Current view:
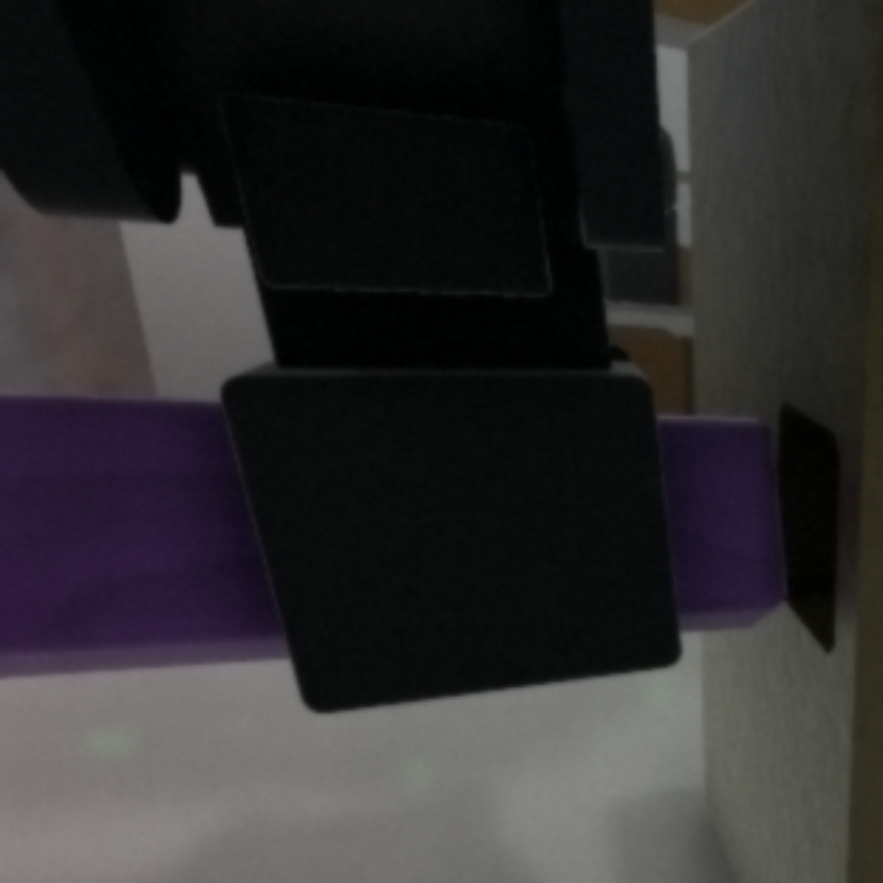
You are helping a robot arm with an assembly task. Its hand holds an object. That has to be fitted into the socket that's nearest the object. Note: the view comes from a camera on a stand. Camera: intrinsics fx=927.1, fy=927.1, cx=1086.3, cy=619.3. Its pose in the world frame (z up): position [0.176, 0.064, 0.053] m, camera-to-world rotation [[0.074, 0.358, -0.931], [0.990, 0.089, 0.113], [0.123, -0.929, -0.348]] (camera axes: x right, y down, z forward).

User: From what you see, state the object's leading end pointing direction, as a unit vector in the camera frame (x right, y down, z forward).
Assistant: [0.87, -0.07, 0.48]
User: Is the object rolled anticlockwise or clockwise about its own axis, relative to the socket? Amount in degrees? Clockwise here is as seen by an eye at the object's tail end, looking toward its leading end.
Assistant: Anticlockwise, 28°
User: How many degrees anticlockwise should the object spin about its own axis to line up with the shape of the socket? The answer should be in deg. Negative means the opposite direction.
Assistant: -28
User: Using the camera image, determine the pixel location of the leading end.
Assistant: (767, 529)
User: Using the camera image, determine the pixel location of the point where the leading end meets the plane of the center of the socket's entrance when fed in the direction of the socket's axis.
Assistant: (805, 528)
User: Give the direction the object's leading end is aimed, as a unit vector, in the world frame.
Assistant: [-0.41, 0.91, 0.00]
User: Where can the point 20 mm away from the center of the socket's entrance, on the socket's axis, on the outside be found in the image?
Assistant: (478, 534)
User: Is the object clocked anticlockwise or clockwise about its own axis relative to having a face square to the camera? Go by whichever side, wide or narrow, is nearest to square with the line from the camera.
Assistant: Anticlockwise
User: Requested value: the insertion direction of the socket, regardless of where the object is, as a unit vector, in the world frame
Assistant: [-0.46, 0.89, 0.00]
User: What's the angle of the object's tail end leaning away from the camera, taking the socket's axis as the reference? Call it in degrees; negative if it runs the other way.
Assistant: 4
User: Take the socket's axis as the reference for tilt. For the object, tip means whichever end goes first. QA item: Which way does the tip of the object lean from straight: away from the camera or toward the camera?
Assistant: The tip leans 4° toward the camera.
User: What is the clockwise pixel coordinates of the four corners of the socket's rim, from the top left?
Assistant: (779, 398), (840, 437), (834, 662), (777, 592)
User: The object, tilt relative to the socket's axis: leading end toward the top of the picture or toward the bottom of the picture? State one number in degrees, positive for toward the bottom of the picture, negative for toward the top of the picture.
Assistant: 1
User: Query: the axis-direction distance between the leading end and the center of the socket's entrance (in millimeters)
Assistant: 2.7 mm
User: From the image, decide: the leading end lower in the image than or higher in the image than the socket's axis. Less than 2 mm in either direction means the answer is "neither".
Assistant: neither
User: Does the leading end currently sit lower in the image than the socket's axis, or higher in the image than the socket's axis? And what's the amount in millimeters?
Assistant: Lower, 0.3 mm
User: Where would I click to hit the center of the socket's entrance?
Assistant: (805, 524)
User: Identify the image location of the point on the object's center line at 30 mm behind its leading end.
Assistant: (210, 539)
